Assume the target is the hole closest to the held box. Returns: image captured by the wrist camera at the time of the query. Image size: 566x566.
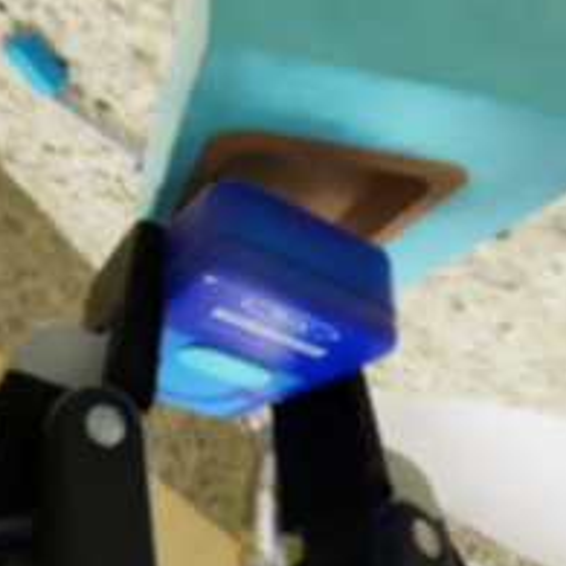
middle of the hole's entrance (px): (284, 227)
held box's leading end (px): (232, 274)
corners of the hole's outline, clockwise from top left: (228, 145), (444, 180), (320, 279), (170, 260)
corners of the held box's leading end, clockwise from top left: (94, 292), (225, 163), (403, 252), (236, 346)
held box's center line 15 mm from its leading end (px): (224, 345)
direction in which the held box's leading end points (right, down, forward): [0.12, -0.74, 0.66]
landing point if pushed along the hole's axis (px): (233, 225)
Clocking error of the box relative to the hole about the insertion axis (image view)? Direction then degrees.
CW 17 deg
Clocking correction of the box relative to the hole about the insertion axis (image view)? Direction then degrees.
CCW 17 deg
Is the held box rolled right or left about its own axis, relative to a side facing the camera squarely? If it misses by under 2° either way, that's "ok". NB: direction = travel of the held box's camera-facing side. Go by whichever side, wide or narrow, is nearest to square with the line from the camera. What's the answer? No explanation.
right
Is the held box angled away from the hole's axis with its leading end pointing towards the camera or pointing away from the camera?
away
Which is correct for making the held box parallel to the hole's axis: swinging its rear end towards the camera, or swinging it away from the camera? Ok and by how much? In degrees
away, 12°
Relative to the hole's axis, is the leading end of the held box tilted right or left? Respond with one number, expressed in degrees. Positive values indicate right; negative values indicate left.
4
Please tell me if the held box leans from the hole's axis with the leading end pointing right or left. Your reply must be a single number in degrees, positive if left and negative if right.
-4
